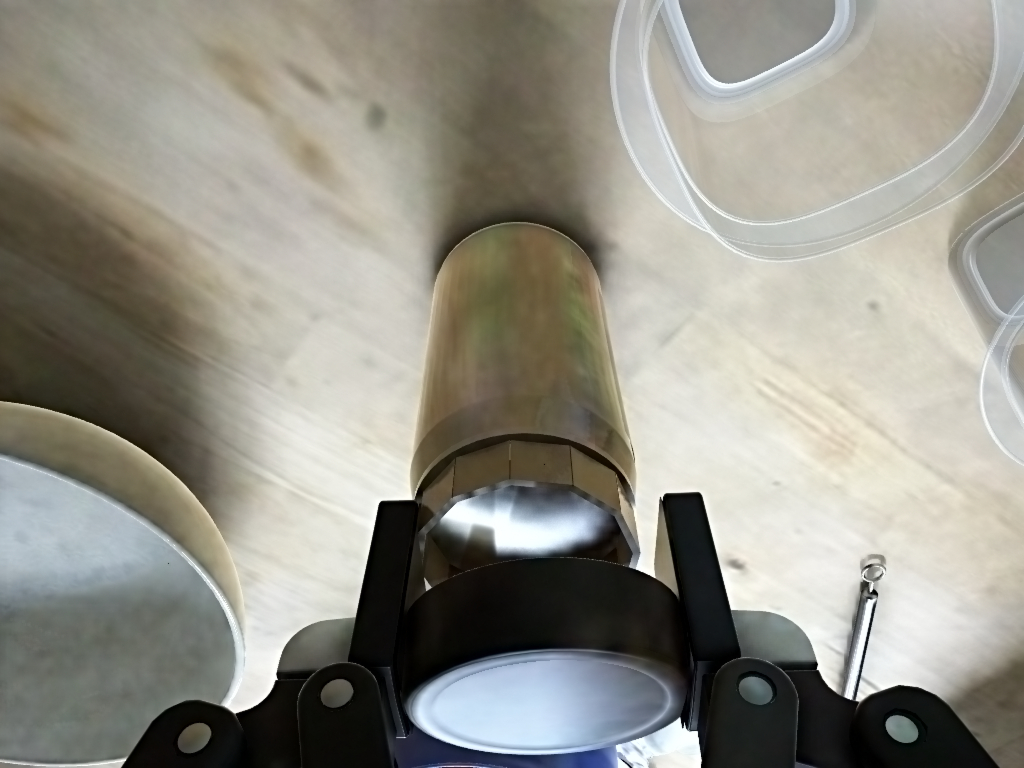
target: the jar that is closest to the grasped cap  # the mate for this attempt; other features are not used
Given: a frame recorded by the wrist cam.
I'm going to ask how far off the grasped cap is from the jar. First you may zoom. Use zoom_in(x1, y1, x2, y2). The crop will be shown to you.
zoom_in(320, 340, 740, 760)
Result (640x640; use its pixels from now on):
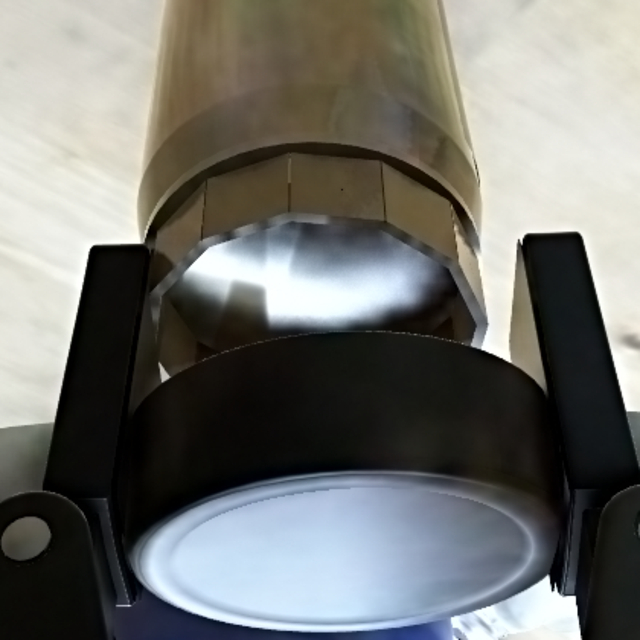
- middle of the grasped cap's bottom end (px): (340, 432)
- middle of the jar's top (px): (312, 342)
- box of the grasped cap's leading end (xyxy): [129, 320, 551, 519]
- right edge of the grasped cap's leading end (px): (552, 423)
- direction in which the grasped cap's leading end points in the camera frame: [-0.03, -0.73, 0.68]
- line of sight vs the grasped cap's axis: 63 deg
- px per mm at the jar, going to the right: 8.2
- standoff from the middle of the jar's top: 14 mm
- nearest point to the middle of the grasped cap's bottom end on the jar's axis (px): (313, 432)
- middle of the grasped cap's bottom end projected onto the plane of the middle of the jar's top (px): (337, 342)
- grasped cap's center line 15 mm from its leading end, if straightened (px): (344, 549)
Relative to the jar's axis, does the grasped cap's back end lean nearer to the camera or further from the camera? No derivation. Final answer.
further
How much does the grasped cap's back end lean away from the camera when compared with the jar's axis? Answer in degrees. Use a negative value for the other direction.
12
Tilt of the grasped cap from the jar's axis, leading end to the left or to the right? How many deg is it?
left, 2 deg
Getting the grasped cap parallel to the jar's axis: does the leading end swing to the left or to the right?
right
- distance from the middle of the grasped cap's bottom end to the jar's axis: 3 mm
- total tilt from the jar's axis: 12 deg
